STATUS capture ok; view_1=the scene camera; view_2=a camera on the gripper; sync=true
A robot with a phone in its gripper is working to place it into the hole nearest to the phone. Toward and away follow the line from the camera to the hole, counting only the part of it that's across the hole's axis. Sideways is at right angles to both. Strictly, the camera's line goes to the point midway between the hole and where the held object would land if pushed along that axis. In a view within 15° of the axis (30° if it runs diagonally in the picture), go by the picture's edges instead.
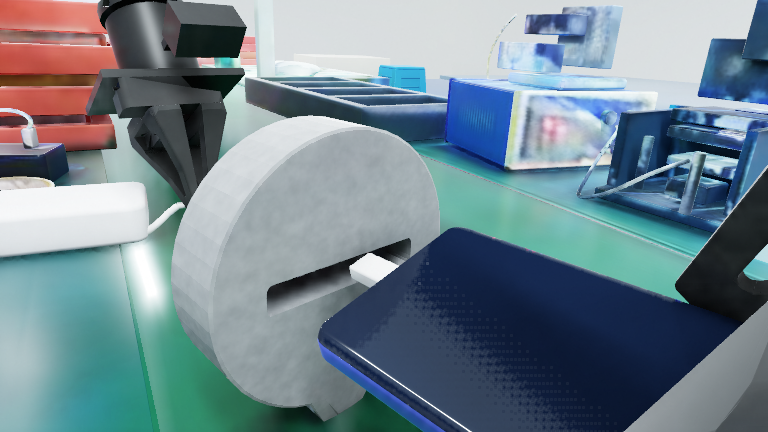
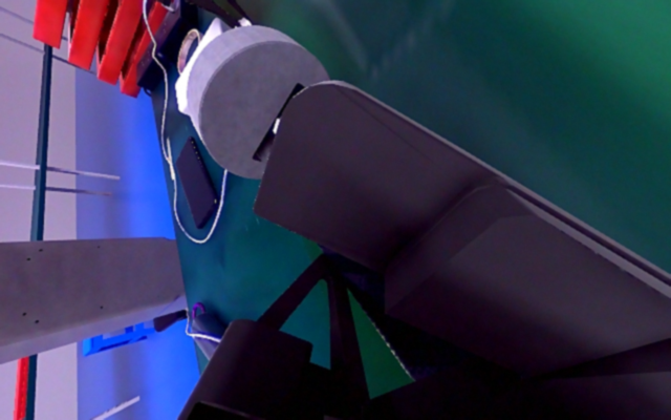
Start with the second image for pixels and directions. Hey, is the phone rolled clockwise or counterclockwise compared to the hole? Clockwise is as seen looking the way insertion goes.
Counterclockwise
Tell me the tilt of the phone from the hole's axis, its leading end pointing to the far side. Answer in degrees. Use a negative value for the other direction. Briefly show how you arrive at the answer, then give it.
If it were straight, the phone would be seen about 39° from end-on
It's seen about 39° from end-on
Its back end leans 39 - 39 = 0°
Final answer: 0
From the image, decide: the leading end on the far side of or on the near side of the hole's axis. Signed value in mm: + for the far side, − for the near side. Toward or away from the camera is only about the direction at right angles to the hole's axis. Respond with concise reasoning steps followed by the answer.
The second image: leading end at (277, 125), hole at (278, 125)
The first image: leading end at (360, 264), hole at (347, 272)
Let g be the gap along the axis, d the offset away from the second image's camera, and s the offset to the right in the second image
s ≈ 0.1 mm
In the second image it looks -0.7 mm out along the axis: 0.64 g + 0.77 d = -0.7
In the first image it looks -4.7 mm across the axis (down is positive): 0.95 d - 0.31 s = -4.7
Solving: g = 4.8 mm, d = -4.9 mm
Final answer: -4.9
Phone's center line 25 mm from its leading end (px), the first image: (410, 289)
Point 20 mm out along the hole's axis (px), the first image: (384, 292)
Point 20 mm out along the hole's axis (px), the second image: (290, 140)
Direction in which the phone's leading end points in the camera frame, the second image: [-0.57, -0.70, 0.43]
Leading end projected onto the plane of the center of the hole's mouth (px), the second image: (275, 121)
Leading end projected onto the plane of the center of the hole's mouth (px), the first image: (351, 260)
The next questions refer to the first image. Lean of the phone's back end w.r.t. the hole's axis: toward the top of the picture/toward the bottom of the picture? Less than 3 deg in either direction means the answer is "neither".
neither
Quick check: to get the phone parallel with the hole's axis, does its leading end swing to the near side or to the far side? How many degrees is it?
0 deg
